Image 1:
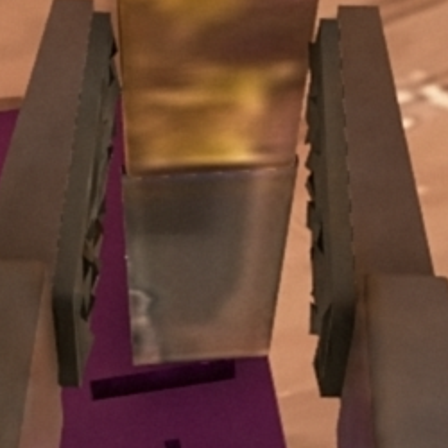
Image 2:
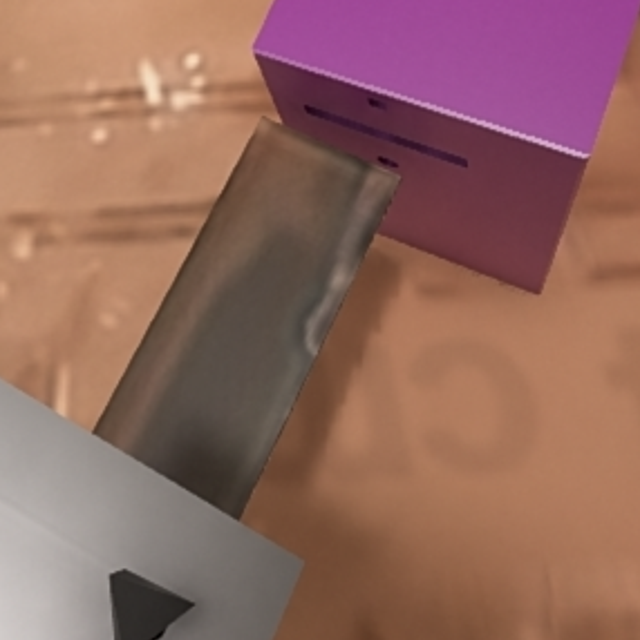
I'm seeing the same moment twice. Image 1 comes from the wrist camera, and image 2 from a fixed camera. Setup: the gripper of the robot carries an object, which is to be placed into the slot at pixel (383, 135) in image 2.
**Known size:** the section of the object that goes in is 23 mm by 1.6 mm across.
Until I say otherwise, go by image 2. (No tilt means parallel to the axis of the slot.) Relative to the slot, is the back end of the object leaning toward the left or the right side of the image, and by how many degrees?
Toward the left side, 3 degrees

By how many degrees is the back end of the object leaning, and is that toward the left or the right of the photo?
3°, toward the left.

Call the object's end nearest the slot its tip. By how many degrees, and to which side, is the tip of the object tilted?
3° to the right

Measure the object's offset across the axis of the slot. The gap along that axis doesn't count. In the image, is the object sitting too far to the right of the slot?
No

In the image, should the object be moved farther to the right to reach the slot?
Yes

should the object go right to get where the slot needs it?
yes

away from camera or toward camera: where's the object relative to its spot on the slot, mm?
away from camera, 2.9 mm

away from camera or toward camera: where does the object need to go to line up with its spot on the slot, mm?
toward camera, 2.9 mm
